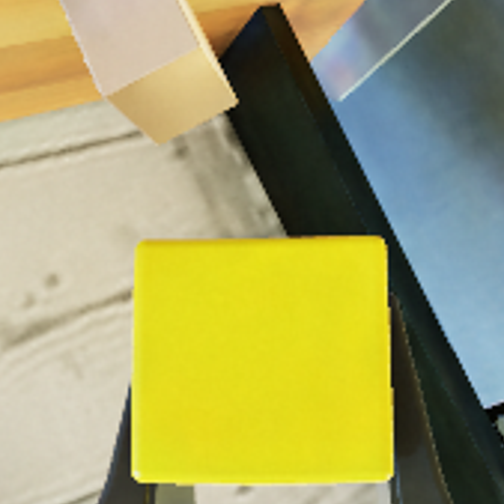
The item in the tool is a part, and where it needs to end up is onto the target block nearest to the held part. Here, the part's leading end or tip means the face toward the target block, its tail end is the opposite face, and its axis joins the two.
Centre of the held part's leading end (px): (274, 273)
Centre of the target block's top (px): (179, 101)
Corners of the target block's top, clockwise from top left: (102, 99), (203, 46), (242, 103), (159, 146)
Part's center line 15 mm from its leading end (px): (276, 376)
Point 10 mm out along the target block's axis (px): (207, 160)
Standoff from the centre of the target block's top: 28.4 mm
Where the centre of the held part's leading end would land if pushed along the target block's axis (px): (190, 106)

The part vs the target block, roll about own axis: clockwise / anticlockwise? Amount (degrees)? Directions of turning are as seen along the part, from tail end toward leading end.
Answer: Clockwise, 5 degrees

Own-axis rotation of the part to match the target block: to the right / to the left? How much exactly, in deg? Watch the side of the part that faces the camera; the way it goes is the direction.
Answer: Left, 5 degrees

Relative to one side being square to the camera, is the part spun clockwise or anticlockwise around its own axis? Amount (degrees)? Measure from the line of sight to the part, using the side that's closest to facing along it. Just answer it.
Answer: Anticlockwise, 4 degrees

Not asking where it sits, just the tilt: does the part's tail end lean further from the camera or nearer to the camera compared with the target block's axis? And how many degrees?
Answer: Nearer, 1 degree

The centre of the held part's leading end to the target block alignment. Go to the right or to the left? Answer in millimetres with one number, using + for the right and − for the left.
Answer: -1.2

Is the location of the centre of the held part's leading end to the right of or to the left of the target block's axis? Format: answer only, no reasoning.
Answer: Right

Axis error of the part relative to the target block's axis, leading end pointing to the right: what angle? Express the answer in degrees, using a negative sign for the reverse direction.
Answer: +26

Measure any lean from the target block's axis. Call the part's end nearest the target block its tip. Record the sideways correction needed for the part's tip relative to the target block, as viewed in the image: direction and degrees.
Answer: Left, 26°

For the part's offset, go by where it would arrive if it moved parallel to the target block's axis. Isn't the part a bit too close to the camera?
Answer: No

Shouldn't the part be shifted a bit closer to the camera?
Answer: Yes
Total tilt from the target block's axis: 26 degrees
